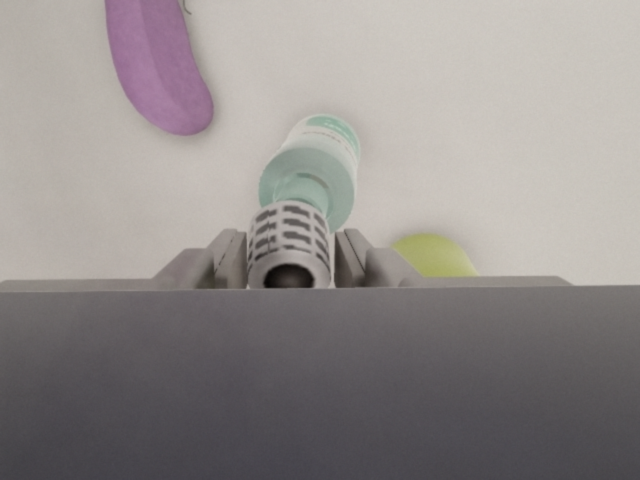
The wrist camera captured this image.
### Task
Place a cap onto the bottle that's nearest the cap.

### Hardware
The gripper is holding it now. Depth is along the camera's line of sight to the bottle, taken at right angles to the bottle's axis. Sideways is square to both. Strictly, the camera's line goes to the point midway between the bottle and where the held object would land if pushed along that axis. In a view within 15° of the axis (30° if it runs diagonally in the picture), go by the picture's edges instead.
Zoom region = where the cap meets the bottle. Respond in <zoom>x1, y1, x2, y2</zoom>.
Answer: <zoom>210, 160, 360, 310</zoom>
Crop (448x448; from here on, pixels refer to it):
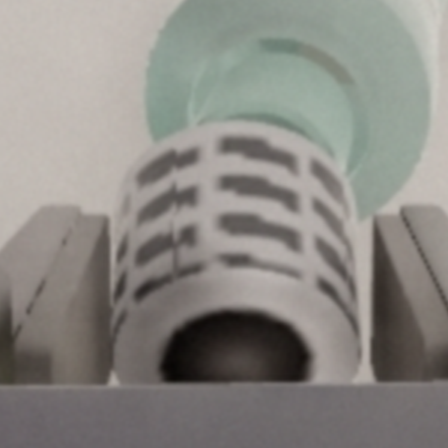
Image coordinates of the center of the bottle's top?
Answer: (257, 180)
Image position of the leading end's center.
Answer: (235, 219)
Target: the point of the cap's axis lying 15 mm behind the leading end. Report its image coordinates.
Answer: (236, 309)
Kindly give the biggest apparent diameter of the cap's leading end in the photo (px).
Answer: 242
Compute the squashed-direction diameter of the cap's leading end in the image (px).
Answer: 188
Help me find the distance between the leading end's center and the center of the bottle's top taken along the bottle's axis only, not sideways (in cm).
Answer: 1.20
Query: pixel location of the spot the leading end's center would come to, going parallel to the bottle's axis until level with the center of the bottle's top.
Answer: (250, 182)
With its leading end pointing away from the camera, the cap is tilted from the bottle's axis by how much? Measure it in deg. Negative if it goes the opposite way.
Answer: -13.2
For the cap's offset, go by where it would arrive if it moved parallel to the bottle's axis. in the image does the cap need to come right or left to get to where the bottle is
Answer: right
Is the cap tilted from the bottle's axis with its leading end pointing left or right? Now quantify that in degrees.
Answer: 13.8 degrees left
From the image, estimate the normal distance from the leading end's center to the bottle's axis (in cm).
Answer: 0.09
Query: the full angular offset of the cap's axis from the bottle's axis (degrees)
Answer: 19.0
